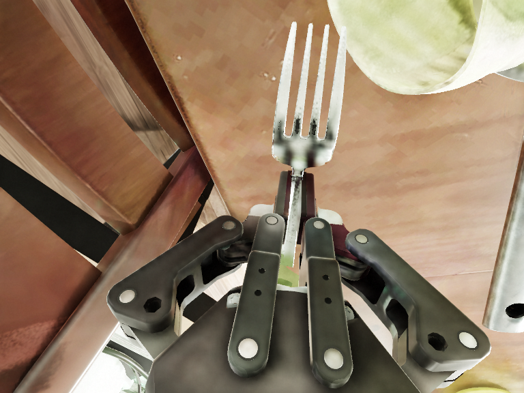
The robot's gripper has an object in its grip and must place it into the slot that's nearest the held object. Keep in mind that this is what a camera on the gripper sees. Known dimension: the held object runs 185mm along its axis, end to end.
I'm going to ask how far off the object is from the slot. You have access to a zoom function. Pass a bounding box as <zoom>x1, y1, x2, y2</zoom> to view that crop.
<zoom>200, 190, 340, 330</zoom>
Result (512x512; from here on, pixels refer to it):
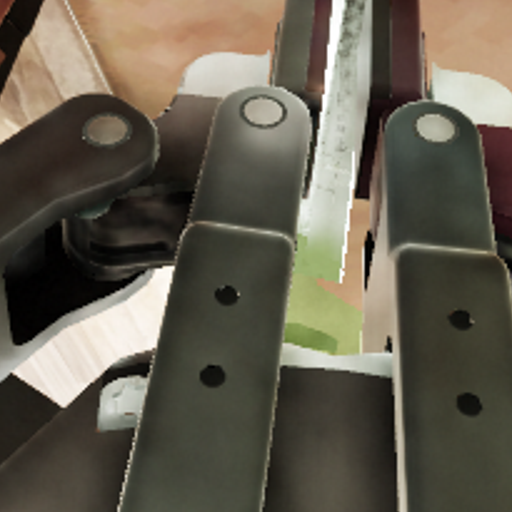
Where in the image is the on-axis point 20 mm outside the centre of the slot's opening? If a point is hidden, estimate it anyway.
[300, 280]
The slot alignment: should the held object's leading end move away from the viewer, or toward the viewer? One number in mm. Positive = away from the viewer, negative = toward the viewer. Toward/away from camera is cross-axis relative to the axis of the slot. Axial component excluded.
-0.1
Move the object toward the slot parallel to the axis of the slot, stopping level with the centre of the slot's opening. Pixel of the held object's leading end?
[293, 334]
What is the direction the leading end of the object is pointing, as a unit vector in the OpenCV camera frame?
[-0.01, 0.60, 0.80]
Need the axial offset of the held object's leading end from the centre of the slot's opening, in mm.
22.5
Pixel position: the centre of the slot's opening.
[293, 334]
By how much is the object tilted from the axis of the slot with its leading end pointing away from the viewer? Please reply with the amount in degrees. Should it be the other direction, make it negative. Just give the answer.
15
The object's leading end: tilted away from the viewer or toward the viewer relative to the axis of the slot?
Away
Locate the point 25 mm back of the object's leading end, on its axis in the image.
[309, 223]
